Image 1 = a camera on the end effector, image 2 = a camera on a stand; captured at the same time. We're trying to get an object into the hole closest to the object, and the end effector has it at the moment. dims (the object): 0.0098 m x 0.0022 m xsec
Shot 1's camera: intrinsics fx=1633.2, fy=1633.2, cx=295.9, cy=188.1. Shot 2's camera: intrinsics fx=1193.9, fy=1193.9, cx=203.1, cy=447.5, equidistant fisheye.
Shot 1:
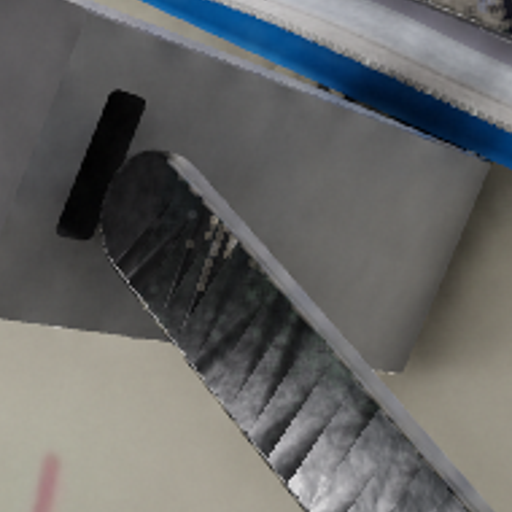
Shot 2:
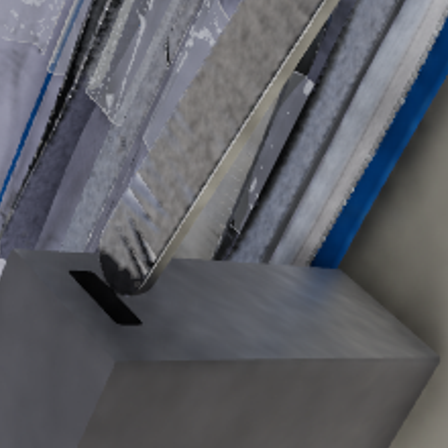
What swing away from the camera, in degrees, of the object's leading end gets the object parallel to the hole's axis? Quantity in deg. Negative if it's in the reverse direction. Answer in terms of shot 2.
-16
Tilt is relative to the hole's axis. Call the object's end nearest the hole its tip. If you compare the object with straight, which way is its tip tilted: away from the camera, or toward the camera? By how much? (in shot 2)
Away from the camera, 16 degrees
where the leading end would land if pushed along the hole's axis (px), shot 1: (101, 168)
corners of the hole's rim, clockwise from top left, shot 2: (66, 270), (93, 271), (145, 325), (117, 325)
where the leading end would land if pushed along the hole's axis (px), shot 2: (105, 297)
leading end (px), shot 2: (112, 282)
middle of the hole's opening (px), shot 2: (105, 297)
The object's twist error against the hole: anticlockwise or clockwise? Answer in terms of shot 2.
The twist error is anticlockwise.
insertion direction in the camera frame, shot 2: [-0.40, 0.78, 0.48]
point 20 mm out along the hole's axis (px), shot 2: (169, 153)
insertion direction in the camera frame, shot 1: [-0.74, -0.35, 0.58]
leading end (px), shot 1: (120, 178)
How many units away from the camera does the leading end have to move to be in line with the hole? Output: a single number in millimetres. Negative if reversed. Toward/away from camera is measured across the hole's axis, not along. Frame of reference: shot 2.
+0.1
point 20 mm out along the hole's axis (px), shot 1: (293, 265)
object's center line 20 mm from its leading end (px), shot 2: (184, 164)
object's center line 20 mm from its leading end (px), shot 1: (257, 342)
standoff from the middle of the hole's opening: 2.2 mm
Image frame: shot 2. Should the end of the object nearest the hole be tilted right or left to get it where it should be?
right
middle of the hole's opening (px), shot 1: (101, 166)
